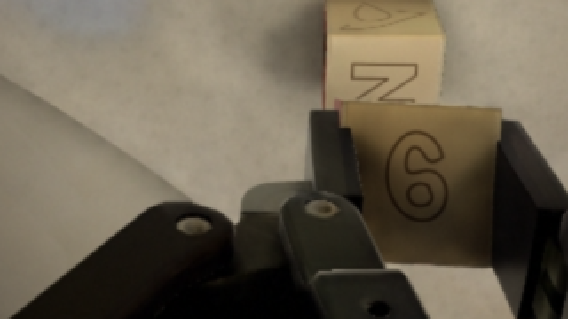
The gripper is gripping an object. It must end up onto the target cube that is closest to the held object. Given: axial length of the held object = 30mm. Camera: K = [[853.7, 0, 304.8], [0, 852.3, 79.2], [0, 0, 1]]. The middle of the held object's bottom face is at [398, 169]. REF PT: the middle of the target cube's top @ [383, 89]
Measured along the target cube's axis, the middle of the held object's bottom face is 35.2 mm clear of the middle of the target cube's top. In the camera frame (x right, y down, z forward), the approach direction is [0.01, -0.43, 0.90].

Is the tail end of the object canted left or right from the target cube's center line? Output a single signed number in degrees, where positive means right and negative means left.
6
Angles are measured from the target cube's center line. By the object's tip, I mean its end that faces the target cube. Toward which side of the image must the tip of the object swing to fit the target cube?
Right
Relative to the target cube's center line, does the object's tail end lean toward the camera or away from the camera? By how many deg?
toward, 25°
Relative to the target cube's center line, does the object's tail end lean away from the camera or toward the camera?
toward
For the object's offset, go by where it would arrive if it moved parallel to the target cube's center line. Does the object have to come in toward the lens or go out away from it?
in
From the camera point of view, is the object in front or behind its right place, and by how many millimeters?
Behind, 2.4 mm
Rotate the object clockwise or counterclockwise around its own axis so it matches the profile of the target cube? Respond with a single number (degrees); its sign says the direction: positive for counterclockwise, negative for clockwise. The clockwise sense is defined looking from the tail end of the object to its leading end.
2
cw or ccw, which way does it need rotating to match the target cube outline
ccw
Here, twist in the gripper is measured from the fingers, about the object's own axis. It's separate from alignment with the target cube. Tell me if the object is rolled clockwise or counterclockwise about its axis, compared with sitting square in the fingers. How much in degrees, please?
0°
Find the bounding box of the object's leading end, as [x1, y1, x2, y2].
[326, 98, 469, 241]
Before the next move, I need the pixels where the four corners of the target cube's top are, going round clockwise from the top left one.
[326, 34], [446, 36], [436, 141], [323, 139]
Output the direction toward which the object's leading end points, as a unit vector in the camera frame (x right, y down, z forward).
[-0.01, 0.01, 1.00]
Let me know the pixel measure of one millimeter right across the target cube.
4.0
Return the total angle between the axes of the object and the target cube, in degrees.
26°
